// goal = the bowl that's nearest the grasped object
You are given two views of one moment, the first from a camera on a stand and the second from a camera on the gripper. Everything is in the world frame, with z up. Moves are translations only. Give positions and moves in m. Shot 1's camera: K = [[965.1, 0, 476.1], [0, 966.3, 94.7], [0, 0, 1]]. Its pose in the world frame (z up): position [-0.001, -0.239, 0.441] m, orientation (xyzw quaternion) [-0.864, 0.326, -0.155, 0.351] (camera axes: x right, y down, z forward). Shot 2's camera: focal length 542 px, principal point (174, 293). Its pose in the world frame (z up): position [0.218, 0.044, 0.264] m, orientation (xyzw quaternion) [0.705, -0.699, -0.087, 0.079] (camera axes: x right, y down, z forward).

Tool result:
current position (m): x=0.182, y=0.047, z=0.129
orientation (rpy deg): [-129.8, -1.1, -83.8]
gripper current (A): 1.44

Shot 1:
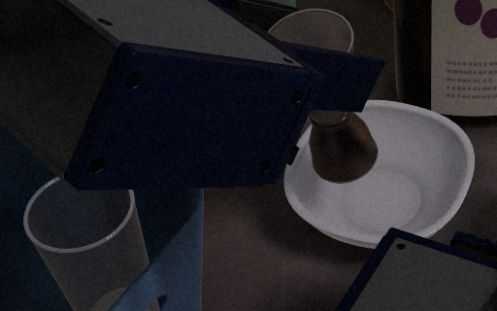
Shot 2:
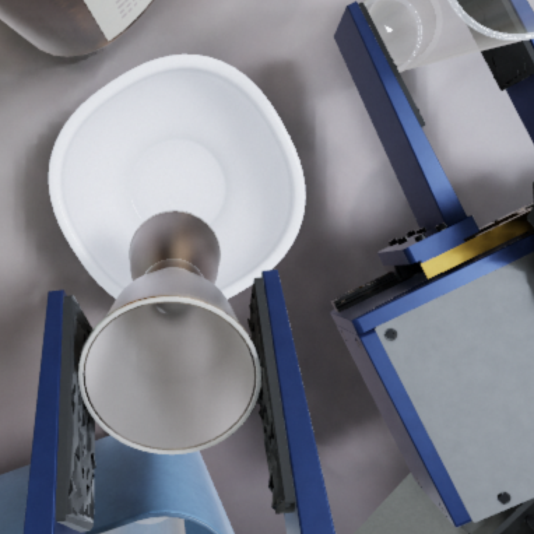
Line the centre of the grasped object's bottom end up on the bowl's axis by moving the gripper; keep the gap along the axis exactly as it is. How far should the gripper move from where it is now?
x=0.022, y=0.000, z=0.000
